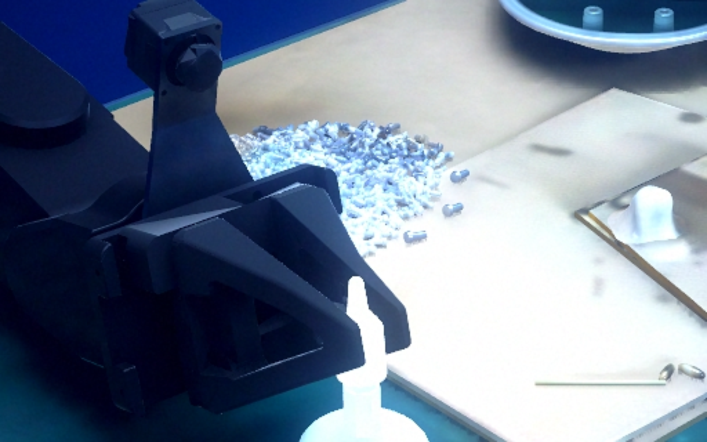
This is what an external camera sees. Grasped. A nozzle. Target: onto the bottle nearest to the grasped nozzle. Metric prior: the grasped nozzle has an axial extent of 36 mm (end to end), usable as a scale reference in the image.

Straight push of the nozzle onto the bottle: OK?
No. Tilt the nozzle's top 2° toward the viewer, pivoting on its leading end. Then guide it straight on.
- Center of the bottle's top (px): (361, 385)
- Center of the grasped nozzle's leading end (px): (361, 373)
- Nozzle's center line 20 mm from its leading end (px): (360, 321)
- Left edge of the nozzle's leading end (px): (336, 374)
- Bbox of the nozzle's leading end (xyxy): [336, 360, 387, 387]
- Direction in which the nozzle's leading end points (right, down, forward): [0.02, 0.89, 0.45]
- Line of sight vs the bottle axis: 57°
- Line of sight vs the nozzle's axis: 59°
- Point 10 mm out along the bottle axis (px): (361, 360)
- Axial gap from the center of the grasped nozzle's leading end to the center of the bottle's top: 4 mm
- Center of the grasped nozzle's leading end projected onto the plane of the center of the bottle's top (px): (361, 385)
